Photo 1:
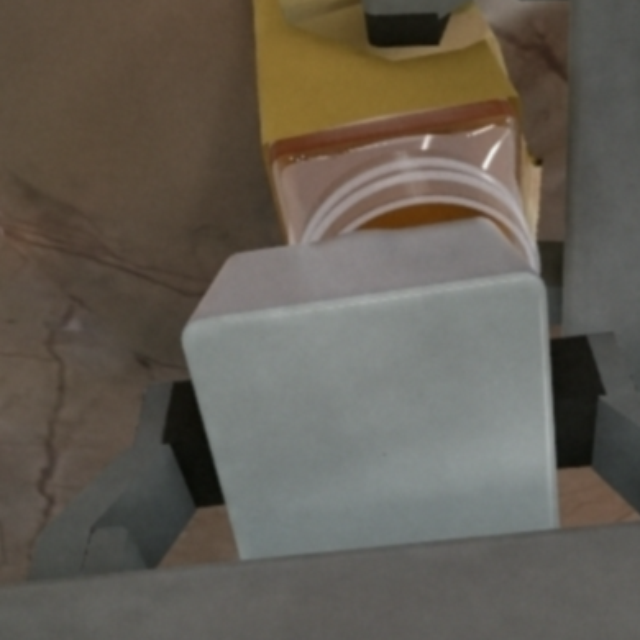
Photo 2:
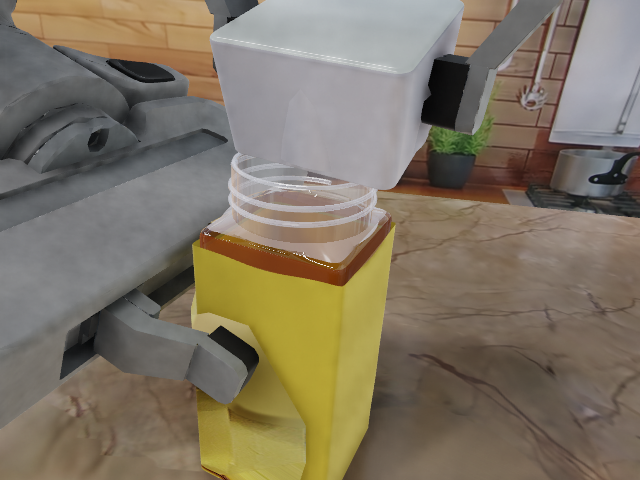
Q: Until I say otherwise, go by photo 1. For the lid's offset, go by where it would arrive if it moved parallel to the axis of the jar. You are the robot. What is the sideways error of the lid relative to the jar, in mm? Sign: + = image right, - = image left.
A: -11.5 mm
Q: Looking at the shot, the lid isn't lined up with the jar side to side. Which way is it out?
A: Left
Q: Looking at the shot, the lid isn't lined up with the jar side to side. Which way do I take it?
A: Right
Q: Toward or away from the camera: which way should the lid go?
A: Toward the camera
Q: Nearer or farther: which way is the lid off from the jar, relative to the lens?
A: Farther
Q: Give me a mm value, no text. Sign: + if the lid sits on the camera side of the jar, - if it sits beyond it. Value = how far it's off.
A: -1.9
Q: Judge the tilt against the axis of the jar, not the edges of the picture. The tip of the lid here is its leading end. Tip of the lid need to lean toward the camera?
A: Yes
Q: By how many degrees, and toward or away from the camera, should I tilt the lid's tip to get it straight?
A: 17 degrees, toward the camera.
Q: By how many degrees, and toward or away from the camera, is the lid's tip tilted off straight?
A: 17 degrees, away from the camera.
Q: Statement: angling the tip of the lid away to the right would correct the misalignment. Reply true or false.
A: false
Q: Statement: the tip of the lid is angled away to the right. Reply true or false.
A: true
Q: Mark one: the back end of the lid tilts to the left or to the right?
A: left
